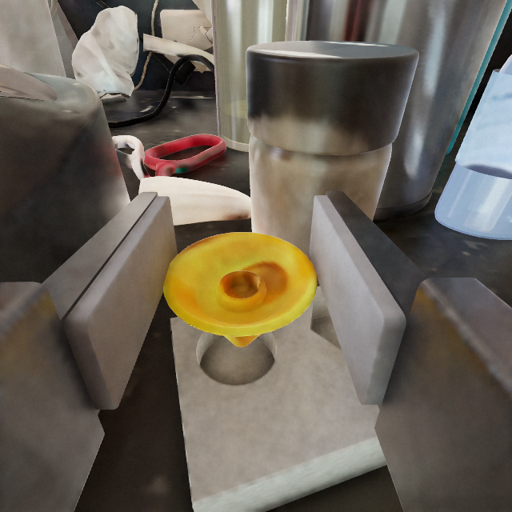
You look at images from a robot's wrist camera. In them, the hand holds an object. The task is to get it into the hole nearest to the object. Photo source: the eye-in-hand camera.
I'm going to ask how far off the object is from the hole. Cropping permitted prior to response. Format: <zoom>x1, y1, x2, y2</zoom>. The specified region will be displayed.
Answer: <zoom>110, 210, 340, 440</zoom>
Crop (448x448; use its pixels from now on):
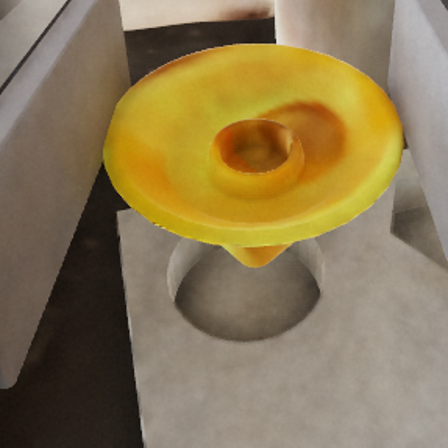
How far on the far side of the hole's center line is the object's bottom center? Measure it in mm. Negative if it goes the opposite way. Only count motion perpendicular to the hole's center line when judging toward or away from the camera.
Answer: -4.7
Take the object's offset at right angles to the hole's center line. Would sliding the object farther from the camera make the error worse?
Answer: No
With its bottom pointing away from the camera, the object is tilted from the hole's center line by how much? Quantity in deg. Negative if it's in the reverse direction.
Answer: -1
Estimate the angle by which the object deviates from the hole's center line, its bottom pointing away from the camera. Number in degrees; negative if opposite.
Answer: -1
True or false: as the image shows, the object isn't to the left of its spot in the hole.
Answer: True
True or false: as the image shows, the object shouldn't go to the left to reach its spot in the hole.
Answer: False
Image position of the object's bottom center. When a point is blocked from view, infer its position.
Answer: (257, 214)
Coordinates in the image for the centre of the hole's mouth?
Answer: (246, 268)
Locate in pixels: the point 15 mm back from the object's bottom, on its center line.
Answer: (254, 134)
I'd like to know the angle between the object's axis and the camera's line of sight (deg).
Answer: 41 deg
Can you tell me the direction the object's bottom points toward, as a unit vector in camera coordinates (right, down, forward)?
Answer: [0.00, 0.79, 0.61]
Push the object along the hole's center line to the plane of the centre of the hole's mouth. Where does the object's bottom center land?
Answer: (258, 292)
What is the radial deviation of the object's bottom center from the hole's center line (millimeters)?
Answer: 5.1 mm
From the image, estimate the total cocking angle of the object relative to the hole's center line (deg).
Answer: 1 deg
